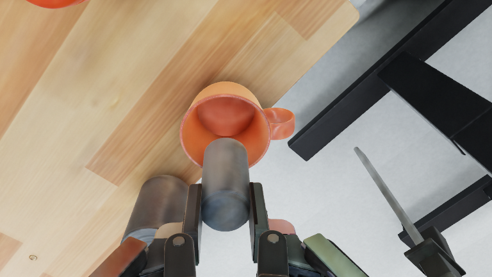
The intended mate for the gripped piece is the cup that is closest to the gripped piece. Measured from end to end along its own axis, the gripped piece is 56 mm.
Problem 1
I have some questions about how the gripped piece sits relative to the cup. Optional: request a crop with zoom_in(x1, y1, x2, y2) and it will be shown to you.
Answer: zoom_in(100, 60, 310, 270)
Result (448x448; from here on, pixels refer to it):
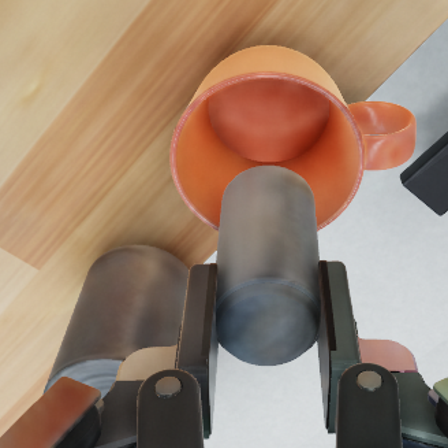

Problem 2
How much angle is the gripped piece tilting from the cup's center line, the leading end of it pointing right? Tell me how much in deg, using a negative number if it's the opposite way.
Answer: 0

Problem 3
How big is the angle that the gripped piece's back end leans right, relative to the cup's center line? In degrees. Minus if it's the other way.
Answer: 0

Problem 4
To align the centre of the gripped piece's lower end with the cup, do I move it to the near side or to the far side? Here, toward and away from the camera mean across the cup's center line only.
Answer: near side

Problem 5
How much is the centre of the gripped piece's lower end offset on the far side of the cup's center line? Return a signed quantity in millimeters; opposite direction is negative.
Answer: 12.4

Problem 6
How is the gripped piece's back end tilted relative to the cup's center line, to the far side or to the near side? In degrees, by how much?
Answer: 1 degree to the far side

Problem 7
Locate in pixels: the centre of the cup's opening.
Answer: (268, 163)

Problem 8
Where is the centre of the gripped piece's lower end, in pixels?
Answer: (268, 204)

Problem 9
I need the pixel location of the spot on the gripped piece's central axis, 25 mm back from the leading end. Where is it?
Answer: (268, 254)

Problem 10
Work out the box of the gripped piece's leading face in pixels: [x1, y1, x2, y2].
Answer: [221, 164, 314, 241]

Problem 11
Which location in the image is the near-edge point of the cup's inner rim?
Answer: (269, 78)

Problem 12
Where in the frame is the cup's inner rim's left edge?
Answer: (175, 162)

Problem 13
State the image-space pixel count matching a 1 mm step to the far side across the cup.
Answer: 2.9

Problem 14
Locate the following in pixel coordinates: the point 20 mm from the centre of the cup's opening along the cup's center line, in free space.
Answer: (267, 199)

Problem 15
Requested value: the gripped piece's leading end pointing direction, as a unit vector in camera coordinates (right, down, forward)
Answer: [-0.05, -0.51, 0.86]

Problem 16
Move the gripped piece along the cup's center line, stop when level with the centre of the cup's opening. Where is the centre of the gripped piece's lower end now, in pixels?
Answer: (268, 199)

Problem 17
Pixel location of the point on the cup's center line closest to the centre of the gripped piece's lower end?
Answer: (267, 168)
